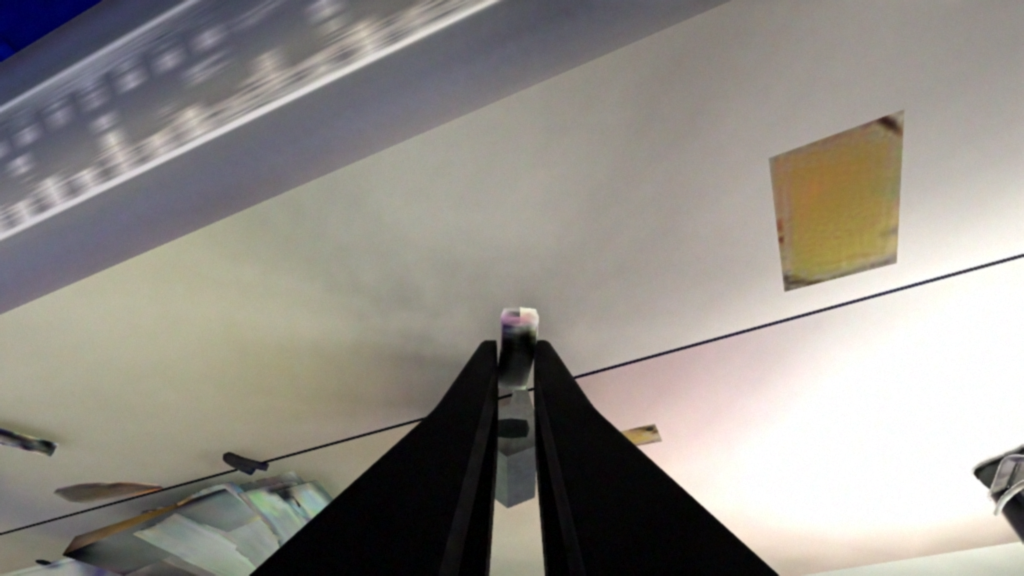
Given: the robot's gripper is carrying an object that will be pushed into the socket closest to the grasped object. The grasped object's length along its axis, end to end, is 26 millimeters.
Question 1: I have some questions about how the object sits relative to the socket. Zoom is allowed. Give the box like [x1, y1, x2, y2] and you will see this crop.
[360, 230, 610, 480]
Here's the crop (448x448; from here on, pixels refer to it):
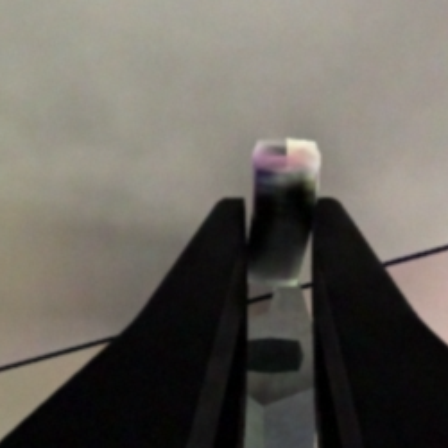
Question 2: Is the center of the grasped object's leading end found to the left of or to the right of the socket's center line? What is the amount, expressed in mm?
Right, 0.2 mm
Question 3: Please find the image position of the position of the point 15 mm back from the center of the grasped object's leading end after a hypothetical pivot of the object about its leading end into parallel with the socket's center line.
(272, 193)
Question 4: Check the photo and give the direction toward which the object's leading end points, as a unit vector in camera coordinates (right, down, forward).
[-0.06, 0.63, 0.77]
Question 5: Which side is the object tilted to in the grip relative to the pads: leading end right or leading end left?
Left
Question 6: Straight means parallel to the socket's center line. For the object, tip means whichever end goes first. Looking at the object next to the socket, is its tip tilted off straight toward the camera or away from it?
Its tip is tilted off away from the camera.
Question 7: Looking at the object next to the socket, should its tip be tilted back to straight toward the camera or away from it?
Its tip should be tilted back toward the camera.
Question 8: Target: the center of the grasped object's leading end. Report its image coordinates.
(272, 271)
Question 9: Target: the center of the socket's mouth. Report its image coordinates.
(271, 355)
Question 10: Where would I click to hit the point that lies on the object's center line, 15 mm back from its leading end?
(279, 209)
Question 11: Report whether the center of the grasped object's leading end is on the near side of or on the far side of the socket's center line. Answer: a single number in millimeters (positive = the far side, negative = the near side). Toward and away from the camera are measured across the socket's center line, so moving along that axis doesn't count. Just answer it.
7.0
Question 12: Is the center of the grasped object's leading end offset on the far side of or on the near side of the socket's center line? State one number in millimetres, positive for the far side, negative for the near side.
7.0
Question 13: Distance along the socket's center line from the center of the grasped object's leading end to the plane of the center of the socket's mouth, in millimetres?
8.9 mm
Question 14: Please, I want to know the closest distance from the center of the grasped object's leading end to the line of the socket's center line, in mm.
7.0 mm
